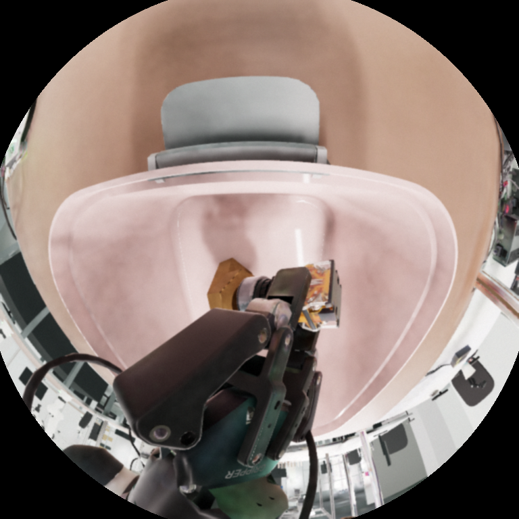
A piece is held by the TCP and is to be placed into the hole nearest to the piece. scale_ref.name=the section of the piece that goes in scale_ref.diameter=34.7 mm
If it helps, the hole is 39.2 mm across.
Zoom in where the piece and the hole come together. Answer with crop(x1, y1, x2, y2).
crop(130, 180, 360, 410)
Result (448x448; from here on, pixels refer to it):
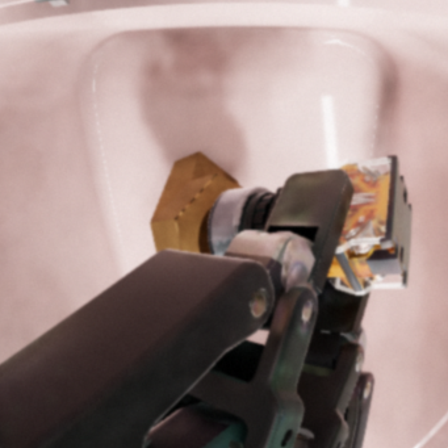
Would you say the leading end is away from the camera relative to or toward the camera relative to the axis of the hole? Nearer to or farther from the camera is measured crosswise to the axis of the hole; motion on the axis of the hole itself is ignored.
toward
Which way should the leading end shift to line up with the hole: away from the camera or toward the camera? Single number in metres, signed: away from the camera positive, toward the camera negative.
0.018
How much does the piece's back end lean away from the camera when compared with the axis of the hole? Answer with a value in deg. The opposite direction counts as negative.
12
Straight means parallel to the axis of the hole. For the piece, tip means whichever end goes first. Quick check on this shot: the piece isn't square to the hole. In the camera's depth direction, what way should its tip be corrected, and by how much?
Away from the camera, 12°
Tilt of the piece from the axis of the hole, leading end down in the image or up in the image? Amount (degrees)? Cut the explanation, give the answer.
3° up
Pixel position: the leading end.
(231, 233)
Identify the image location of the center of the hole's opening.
(232, 241)
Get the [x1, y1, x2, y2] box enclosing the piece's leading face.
[204, 191, 254, 274]
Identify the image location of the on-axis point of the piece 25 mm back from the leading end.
(287, 230)
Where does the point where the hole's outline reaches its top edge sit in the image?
(228, 200)
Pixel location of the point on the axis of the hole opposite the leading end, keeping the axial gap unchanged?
(263, 239)
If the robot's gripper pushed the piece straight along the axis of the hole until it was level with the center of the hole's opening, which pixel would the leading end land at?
(201, 236)
